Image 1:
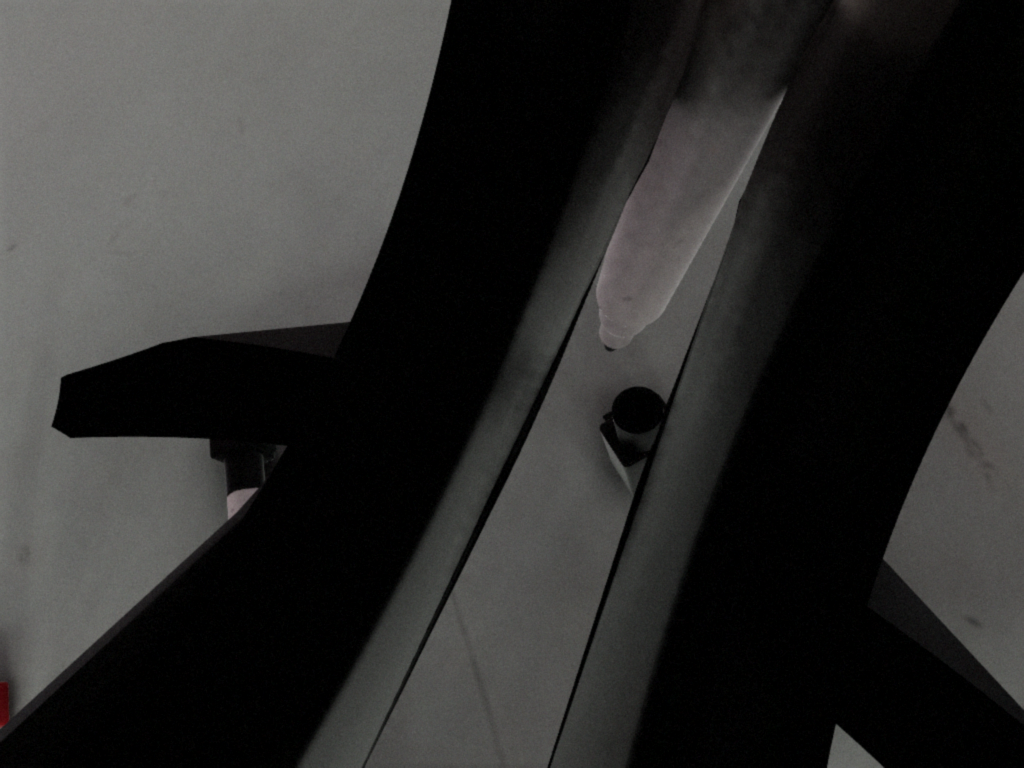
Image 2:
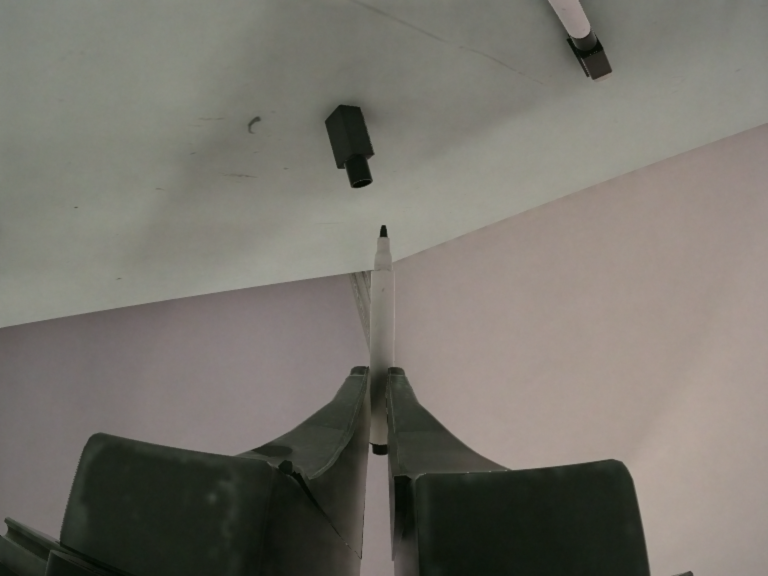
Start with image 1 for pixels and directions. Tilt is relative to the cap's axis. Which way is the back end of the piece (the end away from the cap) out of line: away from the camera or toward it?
Toward it

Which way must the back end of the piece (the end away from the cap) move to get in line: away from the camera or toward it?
Away from the camera

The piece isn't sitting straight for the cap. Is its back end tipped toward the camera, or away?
Toward

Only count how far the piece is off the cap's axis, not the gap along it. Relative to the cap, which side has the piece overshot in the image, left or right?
Left

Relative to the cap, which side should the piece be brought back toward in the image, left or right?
Right

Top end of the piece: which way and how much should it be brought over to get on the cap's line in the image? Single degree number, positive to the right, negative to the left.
-13.5°

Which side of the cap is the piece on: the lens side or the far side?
the far side
